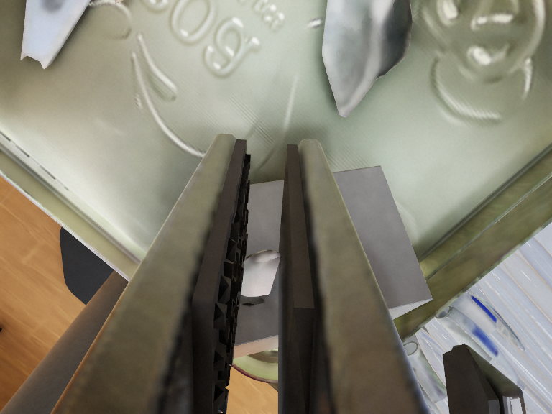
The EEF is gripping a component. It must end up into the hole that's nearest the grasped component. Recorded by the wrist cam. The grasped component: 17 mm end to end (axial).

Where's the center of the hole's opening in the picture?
(250, 300)

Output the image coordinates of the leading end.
(252, 294)

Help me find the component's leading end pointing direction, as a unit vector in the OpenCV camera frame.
[-0.18, 0.62, 0.76]

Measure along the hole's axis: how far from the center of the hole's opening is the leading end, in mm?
Can't tell exactly when looking along the axis: roughly 20 to 34 mm. A side view would help.

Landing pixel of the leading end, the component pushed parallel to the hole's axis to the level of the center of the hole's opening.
(240, 321)

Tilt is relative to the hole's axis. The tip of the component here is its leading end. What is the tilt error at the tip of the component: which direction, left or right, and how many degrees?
Left, 2°

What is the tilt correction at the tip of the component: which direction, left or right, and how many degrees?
Right, 2°

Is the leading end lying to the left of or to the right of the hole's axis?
left

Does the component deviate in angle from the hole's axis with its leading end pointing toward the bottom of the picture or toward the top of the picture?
down

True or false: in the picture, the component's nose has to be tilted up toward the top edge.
True

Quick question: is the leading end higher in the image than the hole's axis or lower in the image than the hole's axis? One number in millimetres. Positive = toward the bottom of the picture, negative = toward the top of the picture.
6.2

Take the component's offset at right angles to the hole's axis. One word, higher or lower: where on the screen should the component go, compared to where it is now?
higher

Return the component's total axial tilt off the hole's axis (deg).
14
